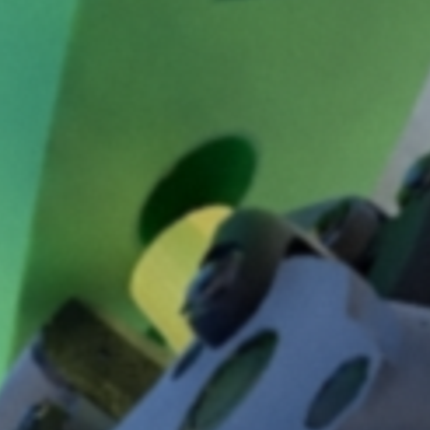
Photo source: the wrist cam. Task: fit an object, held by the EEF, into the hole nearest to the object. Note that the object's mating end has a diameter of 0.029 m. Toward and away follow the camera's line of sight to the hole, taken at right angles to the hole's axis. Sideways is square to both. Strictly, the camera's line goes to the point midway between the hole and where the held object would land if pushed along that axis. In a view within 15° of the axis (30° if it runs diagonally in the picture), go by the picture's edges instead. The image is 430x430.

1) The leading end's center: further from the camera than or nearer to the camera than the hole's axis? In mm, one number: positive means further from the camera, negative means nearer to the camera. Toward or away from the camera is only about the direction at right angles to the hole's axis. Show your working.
Leading end at (186, 258), hole at (198, 197)
Gap along the axis ≈ 0.7 mm
Pushed straight in, it lands at (184, 256)
Its miss has a component of 33.2 px further from the camera
Scale that way ≈ 2.31 px/mm
Offset = 33.2 / 2.31 = 14.4 mm
Final answer: 14.4
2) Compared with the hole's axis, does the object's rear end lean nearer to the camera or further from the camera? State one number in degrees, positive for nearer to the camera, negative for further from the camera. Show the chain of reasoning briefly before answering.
Leading end at (186, 258)
10 mm back along its center line: (215, 289)
If it were straight, that would be at (215, 290)
The difference has a component of 0.5 px nearer to the camera
At about 1.97 px/mm, that's 0.5 / 1.97 = 0.3 mm
Its rear end leans asin(0.3 / 10) = 2° that way, so its leading end points further from the camera
Final answer: 2
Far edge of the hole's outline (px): (221, 223)
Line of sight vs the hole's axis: 60°
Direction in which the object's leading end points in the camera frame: [-0.62, -0.55, 0.56]
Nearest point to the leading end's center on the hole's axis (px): (201, 199)
